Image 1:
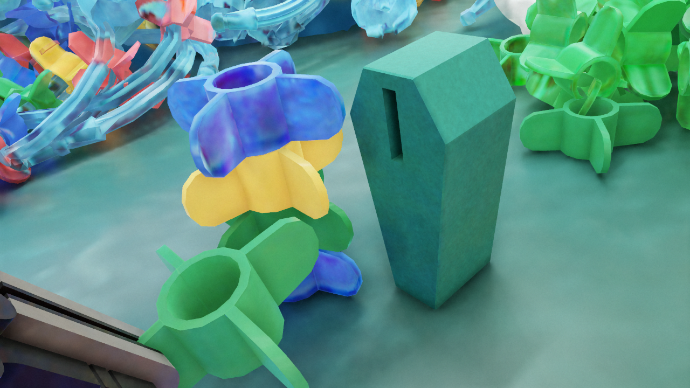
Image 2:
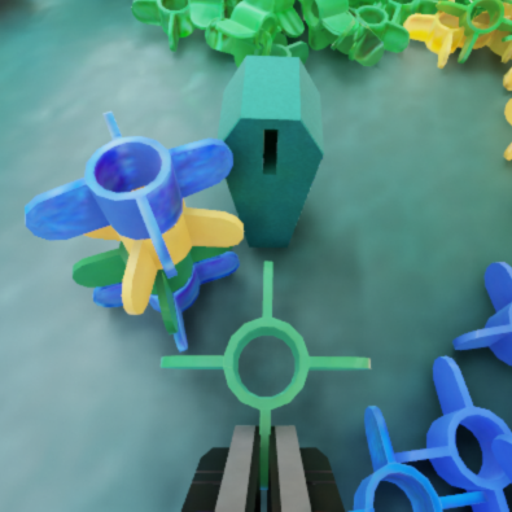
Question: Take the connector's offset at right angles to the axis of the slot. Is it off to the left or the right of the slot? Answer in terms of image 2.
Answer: right
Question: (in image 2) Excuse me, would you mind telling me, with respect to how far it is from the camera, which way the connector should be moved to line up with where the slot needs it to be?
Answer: Nearer the camera
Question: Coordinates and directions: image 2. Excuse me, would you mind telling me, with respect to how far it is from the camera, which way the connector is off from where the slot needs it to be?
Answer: Too far from the camera
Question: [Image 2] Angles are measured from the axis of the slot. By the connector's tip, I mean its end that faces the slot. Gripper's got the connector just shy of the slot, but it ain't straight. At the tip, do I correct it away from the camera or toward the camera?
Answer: Away
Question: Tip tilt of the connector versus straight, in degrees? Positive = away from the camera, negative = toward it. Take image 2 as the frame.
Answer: -10.2°
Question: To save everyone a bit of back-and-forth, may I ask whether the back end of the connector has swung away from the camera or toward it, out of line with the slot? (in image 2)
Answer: Away
